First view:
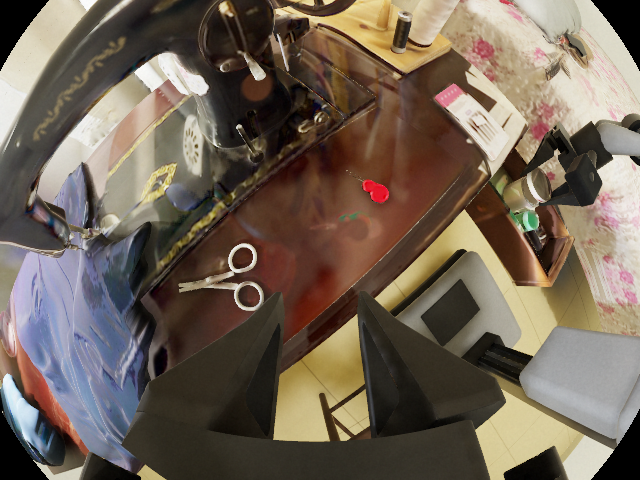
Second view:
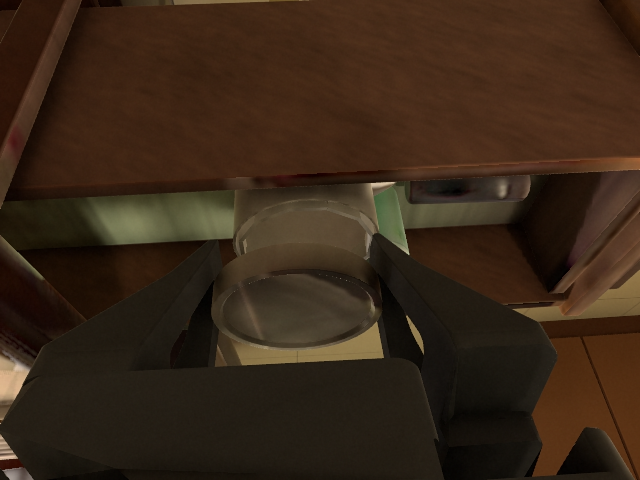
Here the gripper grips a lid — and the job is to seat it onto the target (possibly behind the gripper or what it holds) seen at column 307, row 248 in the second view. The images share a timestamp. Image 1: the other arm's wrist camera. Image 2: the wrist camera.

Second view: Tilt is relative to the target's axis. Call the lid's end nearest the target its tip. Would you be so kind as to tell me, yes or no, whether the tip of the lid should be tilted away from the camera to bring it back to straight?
No
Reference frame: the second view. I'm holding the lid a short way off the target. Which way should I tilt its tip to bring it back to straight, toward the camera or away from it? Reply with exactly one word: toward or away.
toward
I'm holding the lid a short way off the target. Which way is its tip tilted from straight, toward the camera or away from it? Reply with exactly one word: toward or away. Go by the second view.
away
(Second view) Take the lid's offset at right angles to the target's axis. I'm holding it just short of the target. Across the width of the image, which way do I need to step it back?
To the right.
